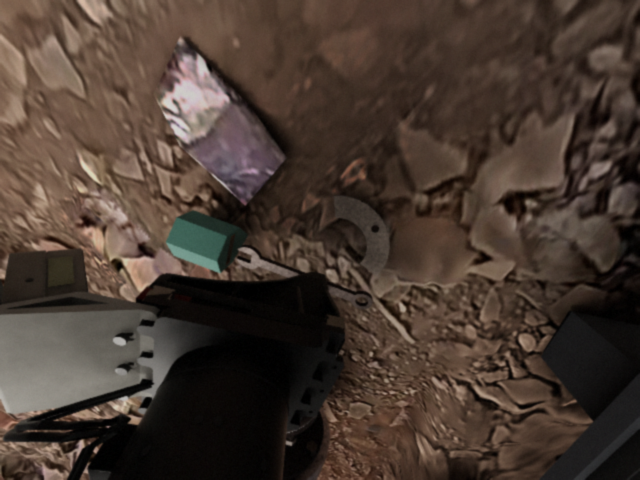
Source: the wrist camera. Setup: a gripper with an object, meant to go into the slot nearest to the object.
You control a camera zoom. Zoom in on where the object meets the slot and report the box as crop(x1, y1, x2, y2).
crop(200, 190, 310, 300)
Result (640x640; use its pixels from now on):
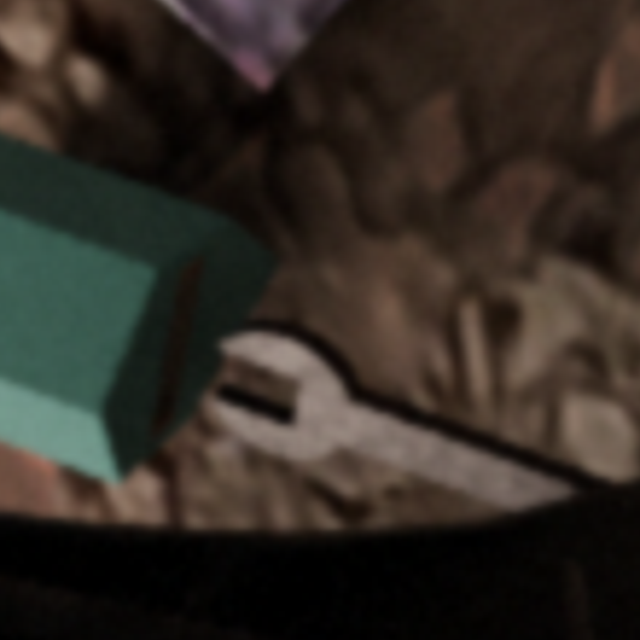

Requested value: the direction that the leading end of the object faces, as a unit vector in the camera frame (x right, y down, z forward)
[-0.94, -0.35, 0.02]

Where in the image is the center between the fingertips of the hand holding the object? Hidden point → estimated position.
(624, 513)

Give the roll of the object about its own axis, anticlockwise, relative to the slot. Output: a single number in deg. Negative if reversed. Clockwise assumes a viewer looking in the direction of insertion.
11

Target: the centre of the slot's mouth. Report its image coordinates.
(176, 350)

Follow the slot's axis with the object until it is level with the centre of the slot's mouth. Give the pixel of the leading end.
(180, 350)

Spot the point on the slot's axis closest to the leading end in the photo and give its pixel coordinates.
(216, 365)

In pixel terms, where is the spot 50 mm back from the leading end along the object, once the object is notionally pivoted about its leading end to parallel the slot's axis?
(534, 483)

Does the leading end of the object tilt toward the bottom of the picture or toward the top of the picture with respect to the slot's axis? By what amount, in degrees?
0°

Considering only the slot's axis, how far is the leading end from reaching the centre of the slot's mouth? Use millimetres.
6 mm

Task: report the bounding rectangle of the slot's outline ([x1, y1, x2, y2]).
[152, 269, 200, 430]

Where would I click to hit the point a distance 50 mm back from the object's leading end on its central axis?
(534, 484)

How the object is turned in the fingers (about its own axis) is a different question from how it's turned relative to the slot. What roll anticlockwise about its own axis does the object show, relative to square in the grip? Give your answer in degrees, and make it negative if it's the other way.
10

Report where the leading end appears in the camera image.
(220, 365)

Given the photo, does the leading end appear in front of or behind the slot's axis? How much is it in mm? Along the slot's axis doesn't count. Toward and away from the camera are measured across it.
Hard to tell from this view: probably between 0 mm and 11 mm behind. I'd look again from closer, or from another side.

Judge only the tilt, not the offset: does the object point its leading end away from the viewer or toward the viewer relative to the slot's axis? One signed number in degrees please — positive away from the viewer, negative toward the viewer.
0

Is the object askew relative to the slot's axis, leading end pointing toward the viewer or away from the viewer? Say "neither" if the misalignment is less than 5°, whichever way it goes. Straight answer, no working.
neither
